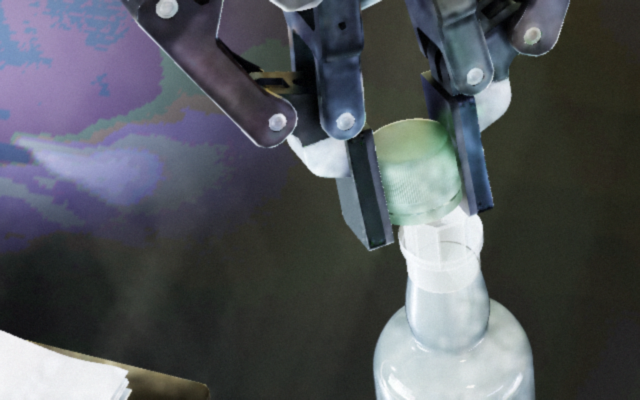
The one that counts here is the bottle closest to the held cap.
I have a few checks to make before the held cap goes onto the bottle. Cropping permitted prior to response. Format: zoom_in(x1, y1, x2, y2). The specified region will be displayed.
zoom_in(320, 110, 530, 320)
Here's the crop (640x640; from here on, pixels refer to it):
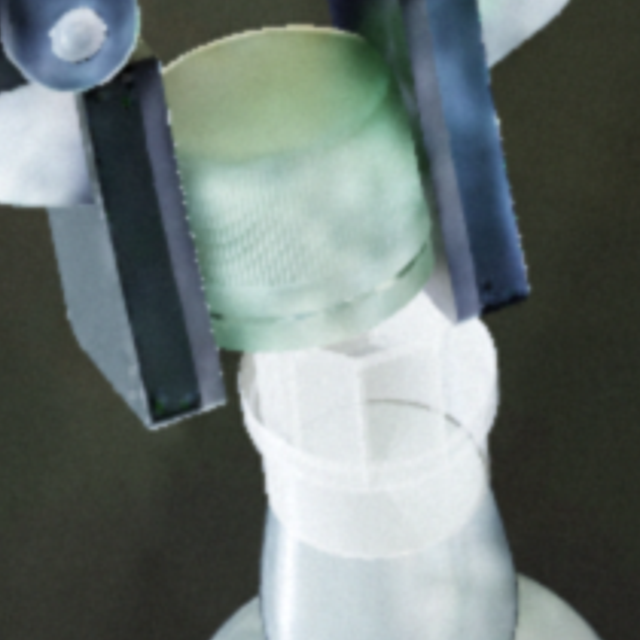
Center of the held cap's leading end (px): (301, 278)
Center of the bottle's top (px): (360, 289)
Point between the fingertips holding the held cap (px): (300, 319)
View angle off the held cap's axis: 59 degrees
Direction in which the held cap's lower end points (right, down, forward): [0.20, 0.83, 0.51]
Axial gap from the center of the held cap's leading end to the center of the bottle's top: 0.0056 m
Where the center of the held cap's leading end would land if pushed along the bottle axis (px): (305, 321)

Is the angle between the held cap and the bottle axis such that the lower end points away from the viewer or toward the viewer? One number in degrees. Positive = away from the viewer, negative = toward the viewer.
-13

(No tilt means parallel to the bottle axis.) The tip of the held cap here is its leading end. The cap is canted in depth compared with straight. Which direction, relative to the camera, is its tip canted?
Toward the camera

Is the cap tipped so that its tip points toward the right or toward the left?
Its tip points toward the right.

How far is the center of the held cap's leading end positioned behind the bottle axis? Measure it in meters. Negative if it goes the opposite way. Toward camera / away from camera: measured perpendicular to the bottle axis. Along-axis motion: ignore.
-0.0034

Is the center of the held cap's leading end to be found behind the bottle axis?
No
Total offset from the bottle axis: 0.0063 m
